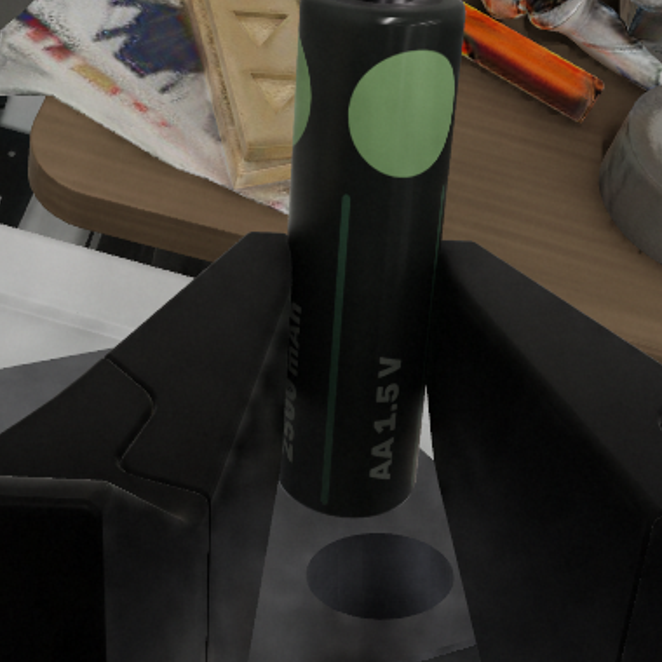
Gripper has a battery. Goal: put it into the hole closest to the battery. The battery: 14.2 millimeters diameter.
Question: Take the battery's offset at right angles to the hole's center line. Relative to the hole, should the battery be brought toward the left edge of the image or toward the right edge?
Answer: It should be brought toward the right edge.
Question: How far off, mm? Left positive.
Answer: 3.2 mm
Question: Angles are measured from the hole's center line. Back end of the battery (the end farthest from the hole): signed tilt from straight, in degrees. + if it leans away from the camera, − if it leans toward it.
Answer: -6°
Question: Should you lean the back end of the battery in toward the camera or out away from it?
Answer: away
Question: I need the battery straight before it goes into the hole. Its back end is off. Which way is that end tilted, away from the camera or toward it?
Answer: Toward the camera.
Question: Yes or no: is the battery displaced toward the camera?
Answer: No
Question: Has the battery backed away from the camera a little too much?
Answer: Yes
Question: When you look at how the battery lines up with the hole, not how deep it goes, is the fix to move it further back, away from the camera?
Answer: No
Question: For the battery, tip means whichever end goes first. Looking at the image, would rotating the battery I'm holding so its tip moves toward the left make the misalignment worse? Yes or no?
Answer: Yes
